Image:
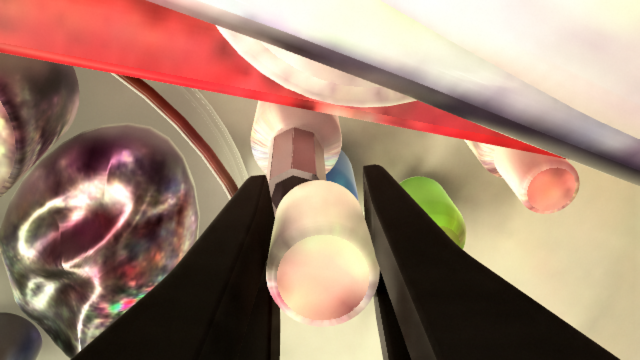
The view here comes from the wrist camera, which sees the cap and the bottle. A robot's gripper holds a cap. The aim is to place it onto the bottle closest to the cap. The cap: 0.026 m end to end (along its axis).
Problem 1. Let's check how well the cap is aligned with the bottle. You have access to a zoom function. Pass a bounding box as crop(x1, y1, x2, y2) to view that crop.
crop(190, 60, 490, 360)
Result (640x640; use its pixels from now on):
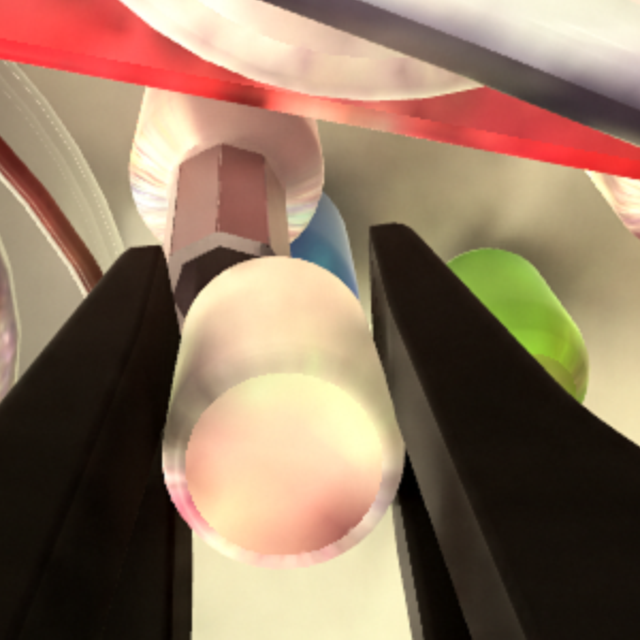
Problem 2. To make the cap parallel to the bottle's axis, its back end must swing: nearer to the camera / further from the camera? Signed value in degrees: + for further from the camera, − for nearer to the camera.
11
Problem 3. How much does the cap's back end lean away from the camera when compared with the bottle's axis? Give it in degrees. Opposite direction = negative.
-11
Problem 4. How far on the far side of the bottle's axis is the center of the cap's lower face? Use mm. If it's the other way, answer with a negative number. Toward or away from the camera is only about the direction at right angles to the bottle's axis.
2.1
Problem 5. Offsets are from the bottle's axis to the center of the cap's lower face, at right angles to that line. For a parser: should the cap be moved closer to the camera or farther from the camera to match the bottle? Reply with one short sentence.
It should be moved closer to the camera.
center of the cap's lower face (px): (275, 343)
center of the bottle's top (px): (224, 293)
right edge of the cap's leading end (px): (369, 341)
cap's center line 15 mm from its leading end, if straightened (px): (281, 440)
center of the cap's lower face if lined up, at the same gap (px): (224, 323)
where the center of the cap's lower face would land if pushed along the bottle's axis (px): (273, 312)
